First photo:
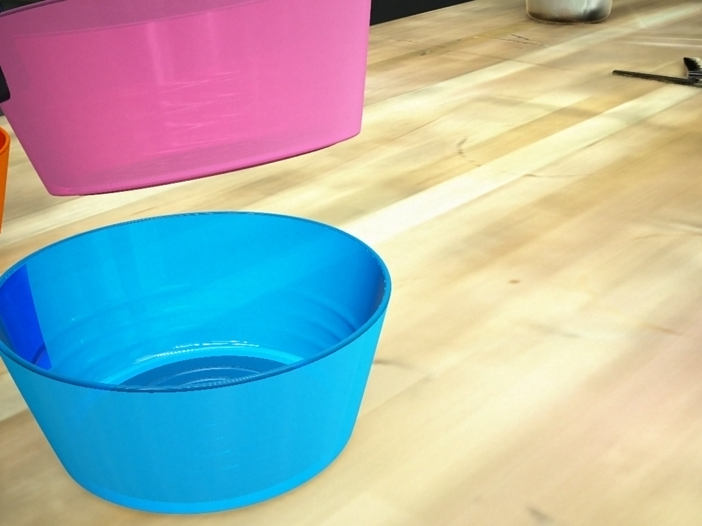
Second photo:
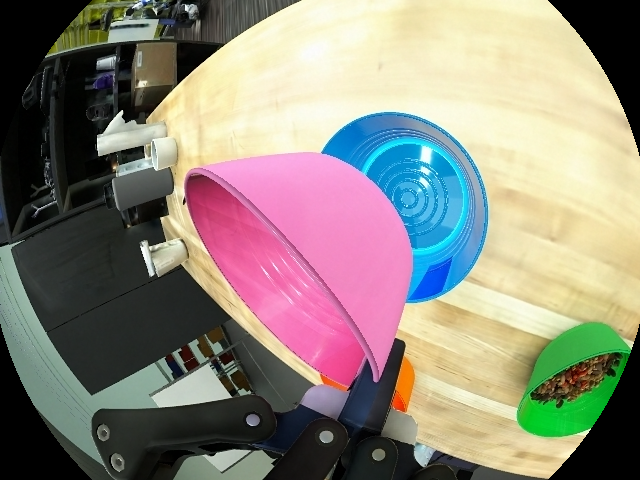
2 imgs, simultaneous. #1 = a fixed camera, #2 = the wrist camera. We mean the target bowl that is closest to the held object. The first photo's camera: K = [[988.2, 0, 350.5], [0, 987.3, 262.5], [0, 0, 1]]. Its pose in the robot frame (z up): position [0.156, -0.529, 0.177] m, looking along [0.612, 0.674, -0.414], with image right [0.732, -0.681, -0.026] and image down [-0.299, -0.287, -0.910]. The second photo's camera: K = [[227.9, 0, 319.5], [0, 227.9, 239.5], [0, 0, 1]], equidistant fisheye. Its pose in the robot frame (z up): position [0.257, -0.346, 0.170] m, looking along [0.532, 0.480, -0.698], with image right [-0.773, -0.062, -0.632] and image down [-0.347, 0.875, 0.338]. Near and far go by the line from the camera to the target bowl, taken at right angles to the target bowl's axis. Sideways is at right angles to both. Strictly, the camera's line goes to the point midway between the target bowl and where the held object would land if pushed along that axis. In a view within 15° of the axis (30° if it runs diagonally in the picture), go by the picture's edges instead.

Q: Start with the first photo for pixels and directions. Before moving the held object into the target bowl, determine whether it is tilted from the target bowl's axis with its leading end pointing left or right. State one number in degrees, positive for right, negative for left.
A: 7
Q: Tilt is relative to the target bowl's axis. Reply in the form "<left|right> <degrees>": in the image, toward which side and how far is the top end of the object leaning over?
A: left 7
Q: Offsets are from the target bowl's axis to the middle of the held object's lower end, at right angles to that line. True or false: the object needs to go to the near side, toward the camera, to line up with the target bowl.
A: True
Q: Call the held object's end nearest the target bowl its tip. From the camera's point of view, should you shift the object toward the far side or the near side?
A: The near side
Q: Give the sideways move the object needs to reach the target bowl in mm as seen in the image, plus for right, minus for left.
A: -8.5 mm
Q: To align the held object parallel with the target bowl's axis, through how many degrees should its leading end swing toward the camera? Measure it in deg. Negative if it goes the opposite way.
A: -14
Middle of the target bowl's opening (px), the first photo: (192, 285)
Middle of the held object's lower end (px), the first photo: (209, 165)
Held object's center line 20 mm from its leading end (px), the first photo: (195, 99)
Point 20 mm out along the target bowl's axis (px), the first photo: (185, 223)
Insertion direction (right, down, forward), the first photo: [0.03, 0.91, 0.41]
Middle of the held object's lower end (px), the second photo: (331, 237)
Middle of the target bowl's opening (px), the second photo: (386, 215)
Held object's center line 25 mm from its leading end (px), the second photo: (298, 265)
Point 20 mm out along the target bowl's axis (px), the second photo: (370, 224)
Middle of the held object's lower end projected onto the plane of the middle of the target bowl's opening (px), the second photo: (360, 220)
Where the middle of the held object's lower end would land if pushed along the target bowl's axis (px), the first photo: (217, 260)
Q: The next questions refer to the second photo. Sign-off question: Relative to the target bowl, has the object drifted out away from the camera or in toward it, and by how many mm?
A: Out away from the camera, 18.1 mm
